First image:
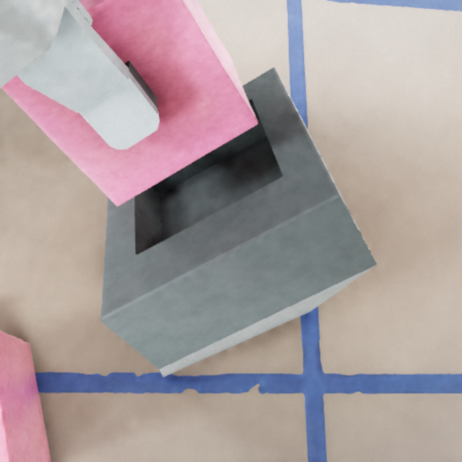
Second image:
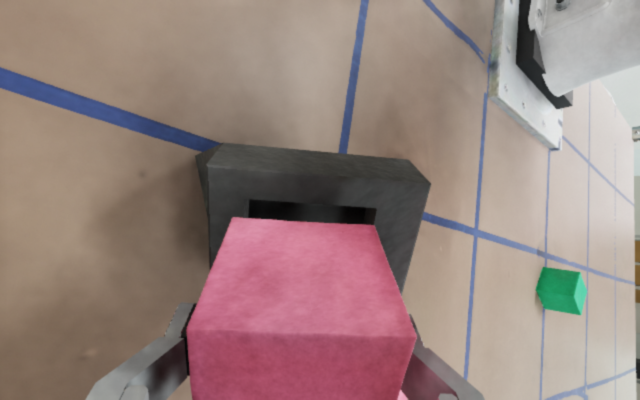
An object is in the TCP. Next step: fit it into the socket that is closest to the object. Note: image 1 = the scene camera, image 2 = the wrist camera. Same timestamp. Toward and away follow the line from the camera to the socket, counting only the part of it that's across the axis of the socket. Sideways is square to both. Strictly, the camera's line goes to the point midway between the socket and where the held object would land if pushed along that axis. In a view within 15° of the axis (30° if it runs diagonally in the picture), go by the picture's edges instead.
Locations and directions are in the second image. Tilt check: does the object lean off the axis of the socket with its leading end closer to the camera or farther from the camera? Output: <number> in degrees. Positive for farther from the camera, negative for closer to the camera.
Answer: -1.0
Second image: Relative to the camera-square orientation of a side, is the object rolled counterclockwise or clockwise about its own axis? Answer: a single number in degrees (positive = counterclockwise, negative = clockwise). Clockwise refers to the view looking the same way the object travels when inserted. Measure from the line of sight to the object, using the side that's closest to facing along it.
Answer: -4.1
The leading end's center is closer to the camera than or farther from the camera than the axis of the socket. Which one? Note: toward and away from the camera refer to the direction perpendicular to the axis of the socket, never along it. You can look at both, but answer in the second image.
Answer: closer
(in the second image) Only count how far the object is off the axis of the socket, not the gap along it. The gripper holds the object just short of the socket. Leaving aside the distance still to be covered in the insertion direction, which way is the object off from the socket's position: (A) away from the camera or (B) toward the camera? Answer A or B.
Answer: B
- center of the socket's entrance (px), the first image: (198, 170)
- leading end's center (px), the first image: (179, 127)
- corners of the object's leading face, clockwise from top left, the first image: (118, 129), (232, 56), (259, 124), (117, 209)
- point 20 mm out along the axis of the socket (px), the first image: (170, 134)
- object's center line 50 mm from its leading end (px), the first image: (94, 16)
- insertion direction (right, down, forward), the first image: [0.49, 0.63, 0.61]
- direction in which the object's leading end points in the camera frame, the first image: [0.50, 0.61, 0.61]
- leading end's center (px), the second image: (298, 277)
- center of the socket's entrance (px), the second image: (304, 259)
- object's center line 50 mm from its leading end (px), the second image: (297, 382)
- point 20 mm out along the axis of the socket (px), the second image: (304, 285)
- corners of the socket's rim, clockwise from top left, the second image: (241, 197), (376, 208), (356, 311), (240, 305)
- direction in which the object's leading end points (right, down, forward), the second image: [-0.06, -0.43, 0.90]
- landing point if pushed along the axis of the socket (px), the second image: (298, 253)
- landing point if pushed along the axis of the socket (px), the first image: (204, 162)
